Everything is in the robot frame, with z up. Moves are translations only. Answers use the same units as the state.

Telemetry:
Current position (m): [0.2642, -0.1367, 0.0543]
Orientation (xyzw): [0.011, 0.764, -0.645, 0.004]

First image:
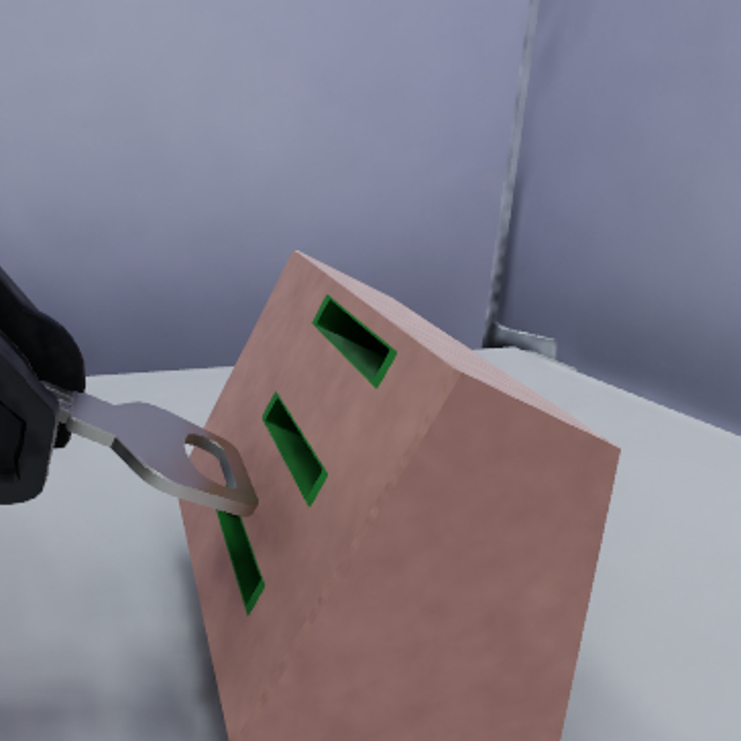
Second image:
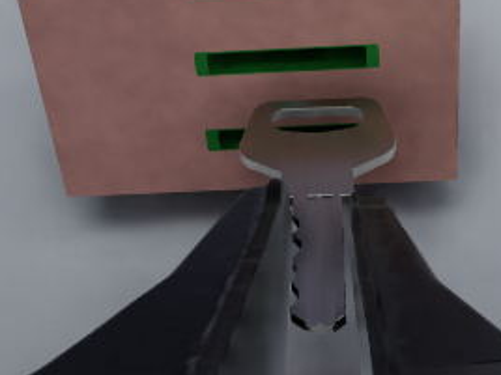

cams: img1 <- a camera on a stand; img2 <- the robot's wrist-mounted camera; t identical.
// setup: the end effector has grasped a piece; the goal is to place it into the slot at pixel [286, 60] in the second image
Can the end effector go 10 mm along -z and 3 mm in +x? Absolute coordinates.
[0.2672, -0.1367, 0.0443]
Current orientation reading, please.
[0.011, 0.764, -0.645, 0.004]
